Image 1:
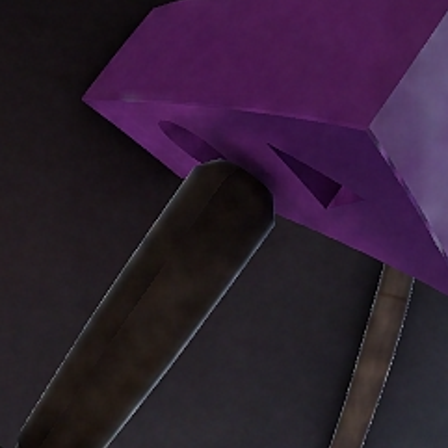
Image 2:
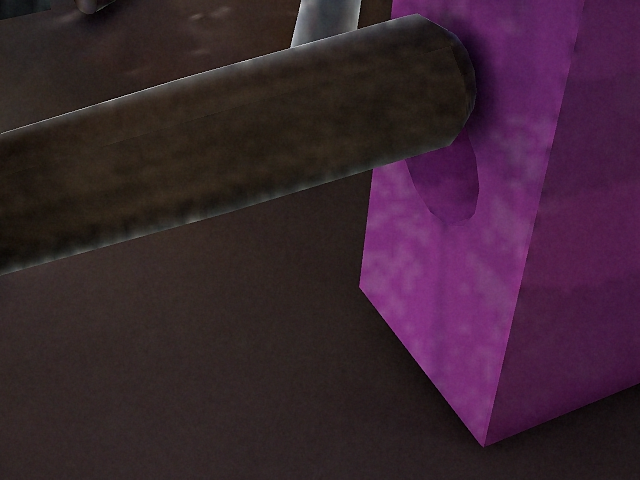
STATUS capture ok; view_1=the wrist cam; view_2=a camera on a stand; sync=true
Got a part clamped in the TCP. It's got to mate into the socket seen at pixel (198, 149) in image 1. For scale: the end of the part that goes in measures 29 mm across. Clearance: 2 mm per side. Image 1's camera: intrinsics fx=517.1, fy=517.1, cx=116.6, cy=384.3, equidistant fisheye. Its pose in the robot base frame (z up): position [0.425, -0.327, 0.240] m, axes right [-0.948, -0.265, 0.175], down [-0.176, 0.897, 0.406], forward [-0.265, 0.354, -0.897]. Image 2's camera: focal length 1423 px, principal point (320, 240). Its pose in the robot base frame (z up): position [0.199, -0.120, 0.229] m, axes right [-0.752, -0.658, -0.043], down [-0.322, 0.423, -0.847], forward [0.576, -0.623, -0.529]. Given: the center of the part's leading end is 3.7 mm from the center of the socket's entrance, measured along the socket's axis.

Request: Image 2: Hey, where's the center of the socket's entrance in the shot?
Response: (438, 158)

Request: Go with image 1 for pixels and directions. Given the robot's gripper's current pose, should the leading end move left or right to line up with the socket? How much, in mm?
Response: 17.3 mm left

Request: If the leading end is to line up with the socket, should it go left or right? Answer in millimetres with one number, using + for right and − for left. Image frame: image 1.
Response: -17.3

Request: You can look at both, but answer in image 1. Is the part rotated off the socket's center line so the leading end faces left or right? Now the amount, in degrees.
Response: 0.7 degrees left

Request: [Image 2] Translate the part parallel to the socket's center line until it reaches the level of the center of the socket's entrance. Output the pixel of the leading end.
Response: (464, 70)

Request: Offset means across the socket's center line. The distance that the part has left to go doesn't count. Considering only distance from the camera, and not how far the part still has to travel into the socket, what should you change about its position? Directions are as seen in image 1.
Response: Move it farther from the camera

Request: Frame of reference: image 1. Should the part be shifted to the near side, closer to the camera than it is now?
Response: No

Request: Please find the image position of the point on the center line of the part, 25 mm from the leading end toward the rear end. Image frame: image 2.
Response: (348, 103)

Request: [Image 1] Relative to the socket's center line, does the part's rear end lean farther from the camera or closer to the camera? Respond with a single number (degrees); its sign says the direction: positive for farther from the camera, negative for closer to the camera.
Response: 0.0

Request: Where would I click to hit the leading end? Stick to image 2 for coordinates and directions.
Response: (449, 74)

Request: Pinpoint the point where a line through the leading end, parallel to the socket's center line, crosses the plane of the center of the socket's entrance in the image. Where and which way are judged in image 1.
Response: (252, 170)

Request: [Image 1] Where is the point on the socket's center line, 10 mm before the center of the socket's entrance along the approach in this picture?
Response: (180, 172)

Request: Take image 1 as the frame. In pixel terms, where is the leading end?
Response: (245, 179)

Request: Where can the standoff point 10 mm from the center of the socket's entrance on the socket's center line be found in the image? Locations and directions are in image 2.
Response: (401, 169)

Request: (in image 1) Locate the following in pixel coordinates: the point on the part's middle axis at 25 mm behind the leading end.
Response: (197, 247)
